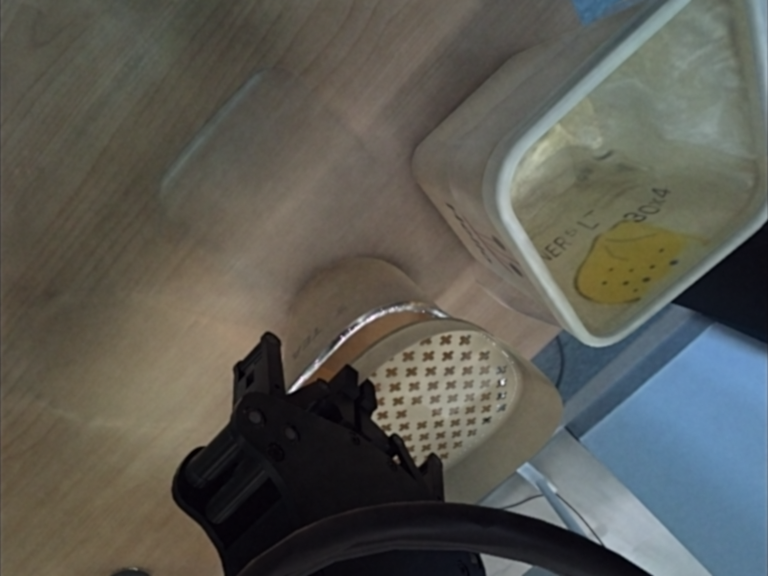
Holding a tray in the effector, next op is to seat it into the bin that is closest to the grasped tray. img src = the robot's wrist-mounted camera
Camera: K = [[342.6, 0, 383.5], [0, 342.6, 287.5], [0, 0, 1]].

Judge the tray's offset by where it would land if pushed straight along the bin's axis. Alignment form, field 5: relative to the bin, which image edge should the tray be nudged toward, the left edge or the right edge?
Left edge

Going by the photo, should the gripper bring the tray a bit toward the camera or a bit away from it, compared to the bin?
A bit away from the camera, 17 mm.

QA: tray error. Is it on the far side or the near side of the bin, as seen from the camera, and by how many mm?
Near side, 17 mm

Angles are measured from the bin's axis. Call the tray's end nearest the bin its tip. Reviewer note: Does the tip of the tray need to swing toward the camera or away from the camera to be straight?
The tip needs to swing 5° away from the camera.

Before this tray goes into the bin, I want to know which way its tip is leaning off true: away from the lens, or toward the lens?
Toward the lens
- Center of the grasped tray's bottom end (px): (418, 411)
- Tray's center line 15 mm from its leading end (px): (427, 432)
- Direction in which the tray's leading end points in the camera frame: [-0.24, -0.47, 0.85]
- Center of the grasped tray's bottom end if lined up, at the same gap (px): (406, 439)
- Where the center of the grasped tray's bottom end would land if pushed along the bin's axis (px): (407, 389)
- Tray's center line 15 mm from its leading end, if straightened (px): (427, 430)
